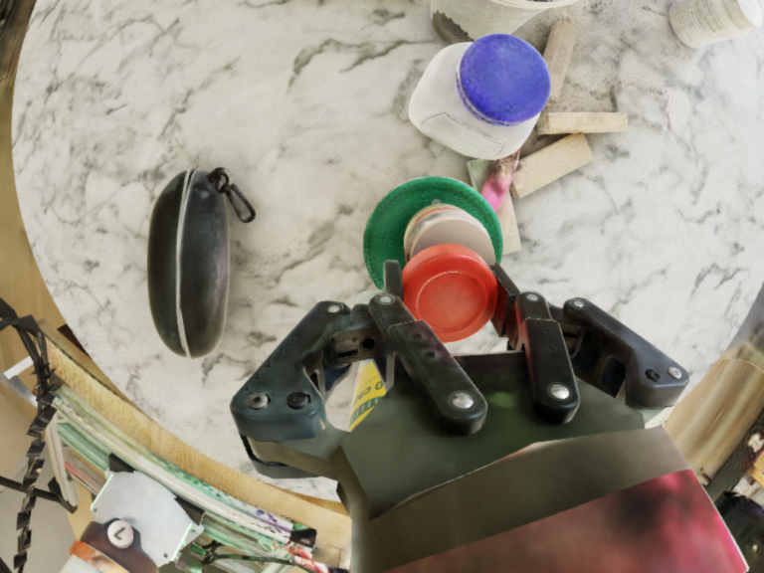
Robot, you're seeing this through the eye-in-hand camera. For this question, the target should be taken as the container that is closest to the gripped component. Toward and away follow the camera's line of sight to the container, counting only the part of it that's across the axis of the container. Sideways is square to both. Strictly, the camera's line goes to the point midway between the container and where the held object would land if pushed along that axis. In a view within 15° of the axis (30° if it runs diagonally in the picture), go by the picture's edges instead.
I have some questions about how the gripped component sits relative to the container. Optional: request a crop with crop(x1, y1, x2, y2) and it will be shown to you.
crop(310, 140, 550, 380)
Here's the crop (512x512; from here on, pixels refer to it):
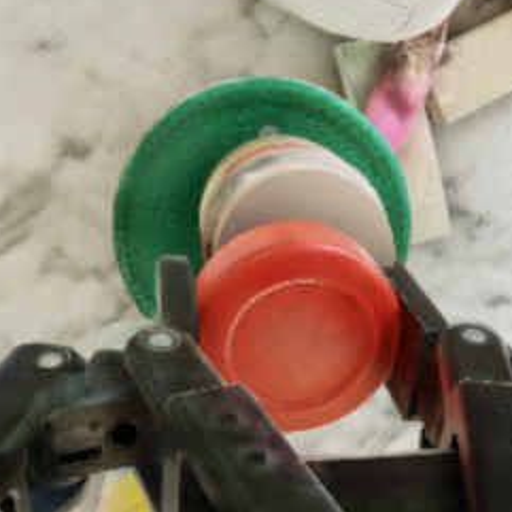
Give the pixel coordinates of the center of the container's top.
(306, 259)
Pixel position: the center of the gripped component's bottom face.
(287, 316)
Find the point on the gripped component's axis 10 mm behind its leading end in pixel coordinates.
(295, 338)
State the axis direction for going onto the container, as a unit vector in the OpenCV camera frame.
[0.04, -0.31, 0.95]
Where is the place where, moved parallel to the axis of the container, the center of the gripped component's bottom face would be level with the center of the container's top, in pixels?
(285, 310)
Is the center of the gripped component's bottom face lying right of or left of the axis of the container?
left
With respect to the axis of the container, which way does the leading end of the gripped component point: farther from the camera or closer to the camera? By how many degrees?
9° closer
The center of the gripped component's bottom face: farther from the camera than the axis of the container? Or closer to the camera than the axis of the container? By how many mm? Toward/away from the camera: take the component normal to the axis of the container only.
8.1 mm farther
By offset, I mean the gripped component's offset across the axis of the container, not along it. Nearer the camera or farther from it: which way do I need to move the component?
Nearer the camera.
